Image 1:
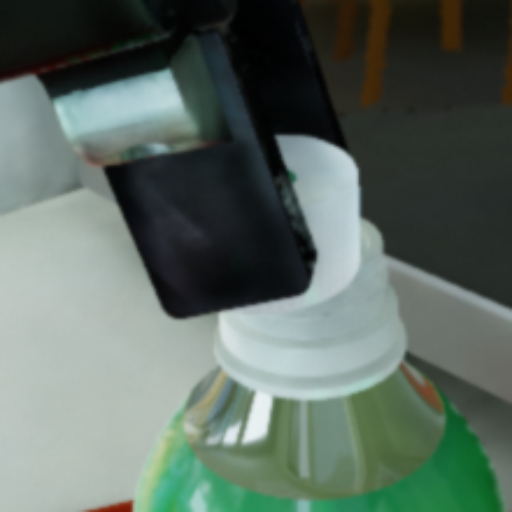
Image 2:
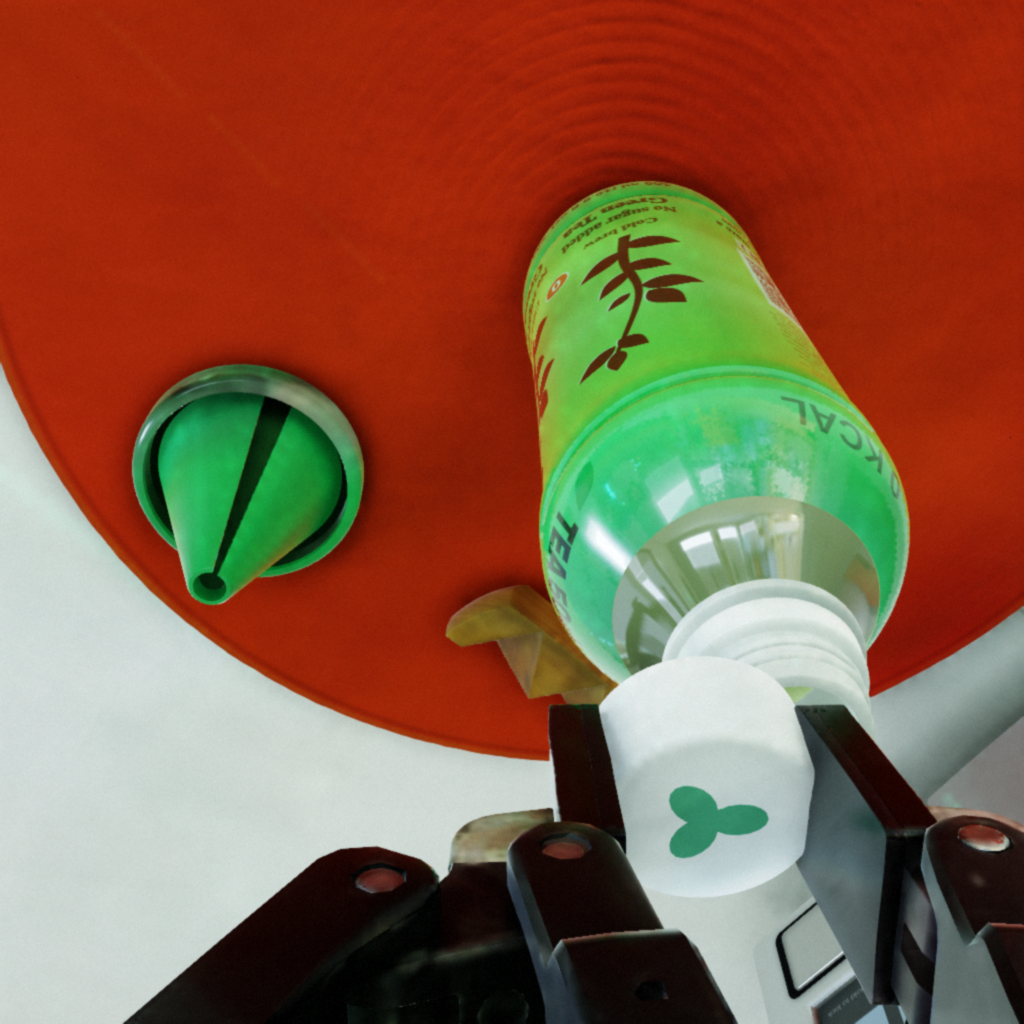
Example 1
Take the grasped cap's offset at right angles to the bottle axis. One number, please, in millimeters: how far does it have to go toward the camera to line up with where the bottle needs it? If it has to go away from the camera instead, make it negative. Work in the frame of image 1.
-14.0 mm

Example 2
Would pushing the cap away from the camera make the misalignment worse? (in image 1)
No

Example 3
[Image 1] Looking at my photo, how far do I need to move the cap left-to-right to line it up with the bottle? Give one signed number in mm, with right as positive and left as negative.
+7.5 mm

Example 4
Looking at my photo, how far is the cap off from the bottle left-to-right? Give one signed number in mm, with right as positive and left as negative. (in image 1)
-7.5 mm
